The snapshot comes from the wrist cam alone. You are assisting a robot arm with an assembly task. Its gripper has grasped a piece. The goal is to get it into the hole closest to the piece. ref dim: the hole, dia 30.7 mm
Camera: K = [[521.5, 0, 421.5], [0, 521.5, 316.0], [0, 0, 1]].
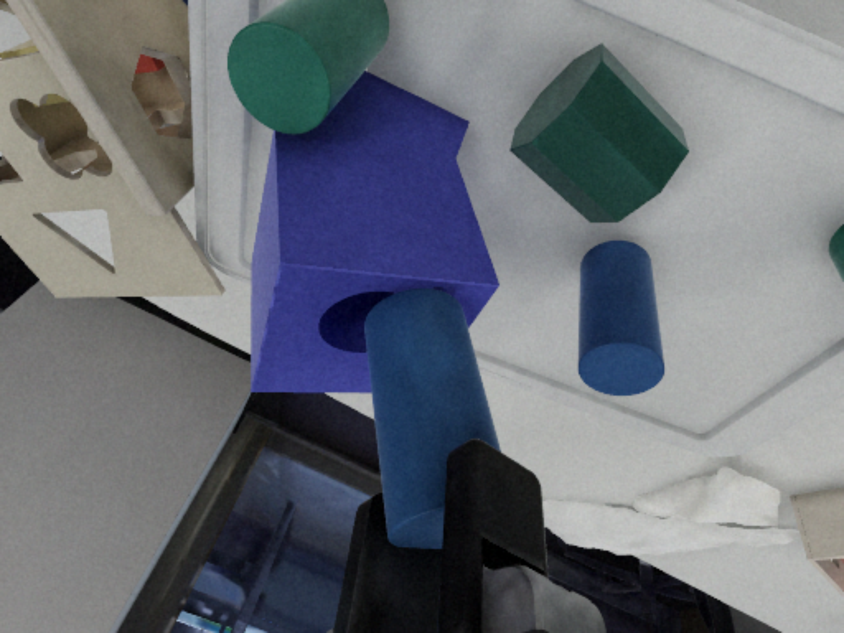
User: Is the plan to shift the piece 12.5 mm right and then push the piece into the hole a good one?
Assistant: Not yet. That move goes the wrong way. Tilt the piece's back end 3° to the far side, pivoting on its leading end. Shift the piece 12.5 mm left. Then push it straight in.
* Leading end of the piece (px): [414, 321]
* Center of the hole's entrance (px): [371, 324]
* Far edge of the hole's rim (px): [378, 351]
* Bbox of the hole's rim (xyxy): [318, 291, 422, 352]
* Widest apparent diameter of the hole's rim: 105 px
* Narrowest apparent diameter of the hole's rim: 60 px
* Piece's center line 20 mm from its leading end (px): [425, 378]
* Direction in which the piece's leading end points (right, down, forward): [-0.16, -0.77, 0.62]
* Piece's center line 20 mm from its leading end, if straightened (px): [426, 380]
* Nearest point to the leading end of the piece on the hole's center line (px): [372, 328]
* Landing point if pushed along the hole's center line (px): [413, 316]
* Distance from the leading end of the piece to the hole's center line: 12.5 mm
